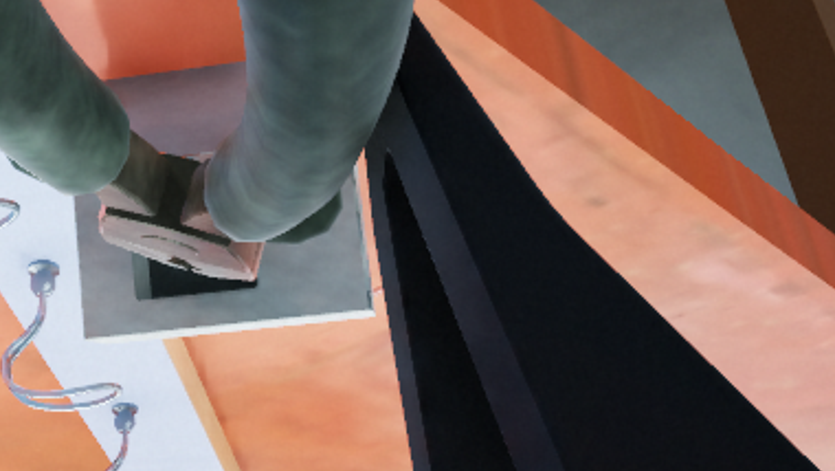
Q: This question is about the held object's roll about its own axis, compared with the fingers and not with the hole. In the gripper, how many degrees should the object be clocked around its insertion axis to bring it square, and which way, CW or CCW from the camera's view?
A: 20.0° CCW

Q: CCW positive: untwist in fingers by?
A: +20.0°

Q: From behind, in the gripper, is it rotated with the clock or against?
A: with

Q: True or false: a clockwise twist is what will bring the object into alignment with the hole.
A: False

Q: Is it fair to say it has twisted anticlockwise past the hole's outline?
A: No

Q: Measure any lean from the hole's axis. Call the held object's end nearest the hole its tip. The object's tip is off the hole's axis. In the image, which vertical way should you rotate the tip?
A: Up

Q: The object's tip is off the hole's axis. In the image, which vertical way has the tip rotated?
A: Down

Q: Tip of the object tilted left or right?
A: Left

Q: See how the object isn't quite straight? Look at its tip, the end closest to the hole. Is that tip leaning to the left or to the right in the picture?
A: Left
